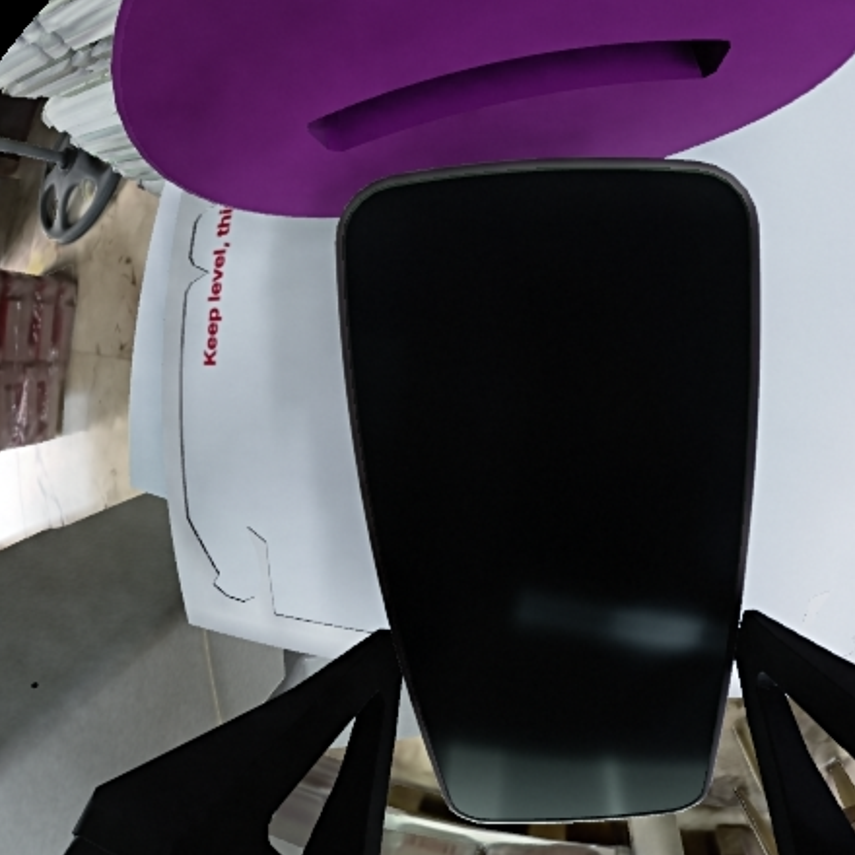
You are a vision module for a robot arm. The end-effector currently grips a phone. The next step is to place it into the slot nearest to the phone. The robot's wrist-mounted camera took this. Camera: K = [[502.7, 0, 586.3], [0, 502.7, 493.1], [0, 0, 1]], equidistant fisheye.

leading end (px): (543, 163)
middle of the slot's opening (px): (520, 79)
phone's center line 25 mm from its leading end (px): (547, 289)
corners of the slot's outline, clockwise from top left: (301, 125), (735, 40), (711, 78), (333, 155)
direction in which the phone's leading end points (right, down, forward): [-0.03, -0.94, -0.33]
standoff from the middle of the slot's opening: 21.6 mm
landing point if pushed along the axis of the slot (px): (522, 74)
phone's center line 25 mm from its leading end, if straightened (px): (572, 285)
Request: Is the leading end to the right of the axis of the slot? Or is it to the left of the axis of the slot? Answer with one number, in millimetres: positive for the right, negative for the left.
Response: 0.5
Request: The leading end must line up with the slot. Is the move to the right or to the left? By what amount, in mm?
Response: left, 0.5 mm
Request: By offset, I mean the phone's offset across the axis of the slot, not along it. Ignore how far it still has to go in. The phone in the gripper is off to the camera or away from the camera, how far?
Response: To the camera, 1.7 mm.
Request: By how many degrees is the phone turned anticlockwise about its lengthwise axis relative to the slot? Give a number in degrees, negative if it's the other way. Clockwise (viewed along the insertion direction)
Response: 1
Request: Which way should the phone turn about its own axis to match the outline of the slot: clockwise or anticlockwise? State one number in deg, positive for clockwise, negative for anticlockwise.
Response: 1
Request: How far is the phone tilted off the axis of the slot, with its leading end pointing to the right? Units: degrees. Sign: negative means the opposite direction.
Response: 11
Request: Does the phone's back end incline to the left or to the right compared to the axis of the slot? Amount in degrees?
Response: left, 11 degrees
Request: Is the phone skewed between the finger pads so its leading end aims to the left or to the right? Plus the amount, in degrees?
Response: left, 1 degree
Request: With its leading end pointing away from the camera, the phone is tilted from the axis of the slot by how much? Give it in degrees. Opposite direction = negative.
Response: -4
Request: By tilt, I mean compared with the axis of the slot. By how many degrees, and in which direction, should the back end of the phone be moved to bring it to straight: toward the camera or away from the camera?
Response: 4°, toward the camera
